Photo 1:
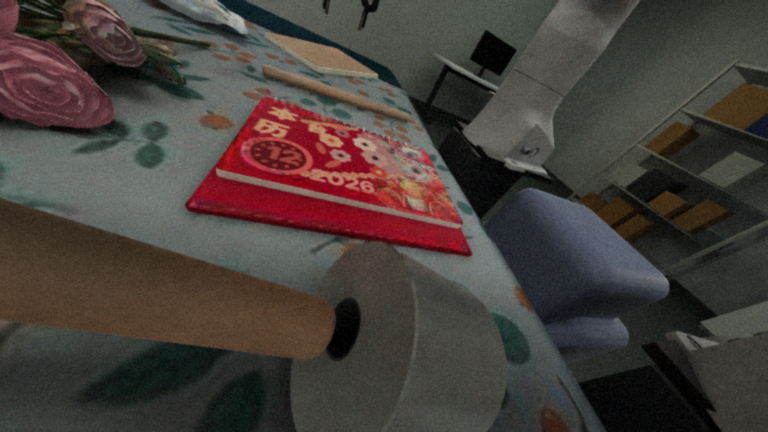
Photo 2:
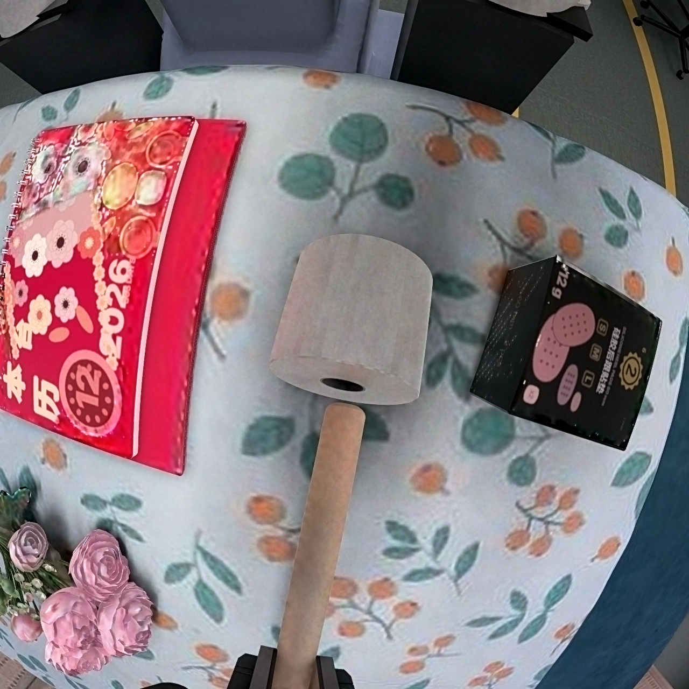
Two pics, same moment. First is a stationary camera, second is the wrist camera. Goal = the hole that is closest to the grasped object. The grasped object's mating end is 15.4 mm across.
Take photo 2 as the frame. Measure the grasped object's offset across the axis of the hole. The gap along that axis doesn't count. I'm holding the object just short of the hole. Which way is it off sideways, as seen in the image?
Right.

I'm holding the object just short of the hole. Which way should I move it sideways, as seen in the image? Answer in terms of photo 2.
Left.

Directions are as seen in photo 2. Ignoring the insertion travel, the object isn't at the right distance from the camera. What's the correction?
Move it farther from the camera.

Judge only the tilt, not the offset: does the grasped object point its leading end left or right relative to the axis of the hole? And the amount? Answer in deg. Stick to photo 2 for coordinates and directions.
1° left

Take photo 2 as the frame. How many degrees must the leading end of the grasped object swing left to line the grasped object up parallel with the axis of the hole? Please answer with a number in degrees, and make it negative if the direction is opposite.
-1
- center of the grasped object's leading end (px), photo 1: (327, 329)
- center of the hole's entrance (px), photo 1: (342, 327)
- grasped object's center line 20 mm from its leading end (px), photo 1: (256, 314)
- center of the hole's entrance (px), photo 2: (342, 385)
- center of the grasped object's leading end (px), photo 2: (347, 403)
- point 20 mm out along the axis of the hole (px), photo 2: (332, 434)
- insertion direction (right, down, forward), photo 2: [0.20, -0.92, 0.34]
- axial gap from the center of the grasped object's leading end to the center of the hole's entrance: 7 mm
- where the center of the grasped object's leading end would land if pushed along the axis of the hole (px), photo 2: (351, 385)
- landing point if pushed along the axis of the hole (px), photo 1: (347, 334)
